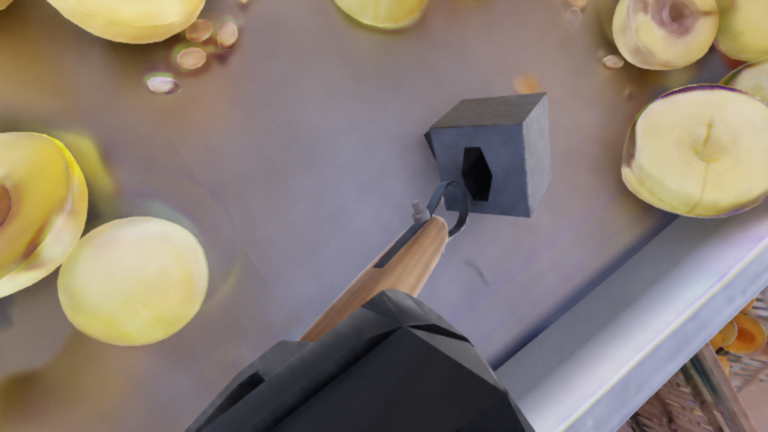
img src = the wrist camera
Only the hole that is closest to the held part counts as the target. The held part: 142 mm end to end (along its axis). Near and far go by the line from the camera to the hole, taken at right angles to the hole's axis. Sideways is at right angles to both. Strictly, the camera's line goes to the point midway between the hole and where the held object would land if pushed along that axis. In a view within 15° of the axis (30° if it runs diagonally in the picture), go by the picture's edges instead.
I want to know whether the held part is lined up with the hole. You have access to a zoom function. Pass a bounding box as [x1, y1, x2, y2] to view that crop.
[320, 110, 560, 350]
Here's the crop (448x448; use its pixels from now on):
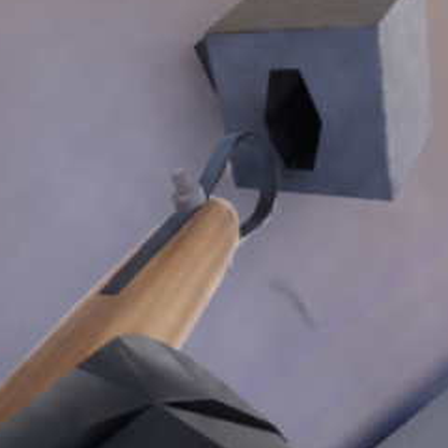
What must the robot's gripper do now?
Move the held part 8.5 mm nearer to the camera. Then guide it straight in.
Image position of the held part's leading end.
(266, 153)
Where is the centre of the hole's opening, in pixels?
(292, 121)
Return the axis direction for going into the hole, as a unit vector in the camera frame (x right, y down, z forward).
[0.53, -0.53, 0.66]
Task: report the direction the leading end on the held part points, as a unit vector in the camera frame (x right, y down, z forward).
[0.52, -0.53, 0.66]
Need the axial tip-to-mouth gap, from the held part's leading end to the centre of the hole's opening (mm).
2.9 mm
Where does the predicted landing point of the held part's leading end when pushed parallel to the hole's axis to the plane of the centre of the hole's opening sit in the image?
(271, 147)
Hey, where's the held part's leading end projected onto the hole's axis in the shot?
(287, 128)
